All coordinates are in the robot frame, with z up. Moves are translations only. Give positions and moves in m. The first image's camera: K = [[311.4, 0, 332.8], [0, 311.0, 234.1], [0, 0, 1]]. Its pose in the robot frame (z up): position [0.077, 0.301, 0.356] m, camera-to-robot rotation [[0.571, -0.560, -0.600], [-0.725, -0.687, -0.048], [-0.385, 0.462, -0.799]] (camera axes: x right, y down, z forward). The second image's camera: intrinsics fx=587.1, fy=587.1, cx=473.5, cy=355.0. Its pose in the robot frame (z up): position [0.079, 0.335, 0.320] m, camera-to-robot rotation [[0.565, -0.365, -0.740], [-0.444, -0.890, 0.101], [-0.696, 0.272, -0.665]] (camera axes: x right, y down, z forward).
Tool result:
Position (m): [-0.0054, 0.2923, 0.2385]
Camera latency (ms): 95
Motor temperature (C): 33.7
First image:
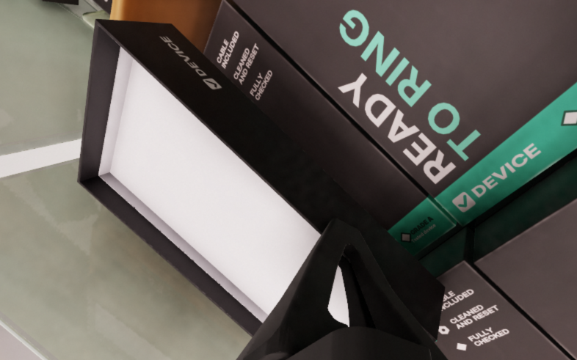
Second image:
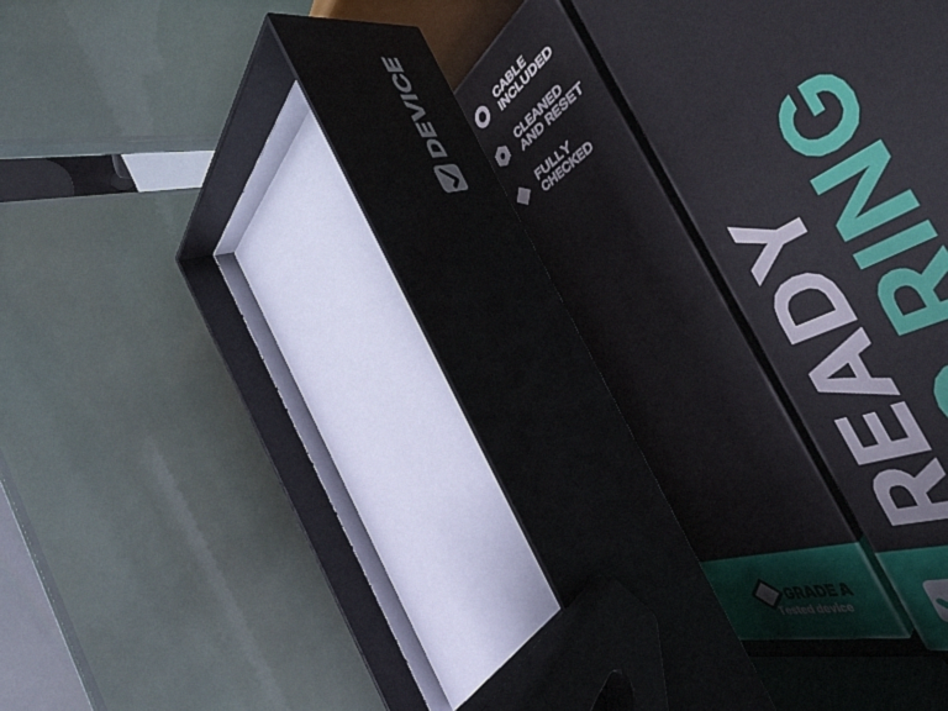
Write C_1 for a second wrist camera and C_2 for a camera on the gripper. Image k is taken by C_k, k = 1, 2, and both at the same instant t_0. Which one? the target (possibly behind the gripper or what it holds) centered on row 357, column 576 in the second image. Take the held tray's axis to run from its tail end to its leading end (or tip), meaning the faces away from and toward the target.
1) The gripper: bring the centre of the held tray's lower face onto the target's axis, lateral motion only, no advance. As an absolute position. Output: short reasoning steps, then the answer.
Now at [-0.0054, 0.2923, 0.2385]
Move by [0.0075, 0.0115, 0.0000]
x: -0.0054 + 0.0075 = 0.0021
y: 0.2923 + 0.0115 = 0.3038
z: 0.2385 + 0.0000 = 0.2385
Final answer: [0.0021, 0.3038, 0.2385]
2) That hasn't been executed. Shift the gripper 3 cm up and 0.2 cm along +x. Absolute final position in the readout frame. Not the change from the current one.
[-0.0034, 0.2923, 0.2685]
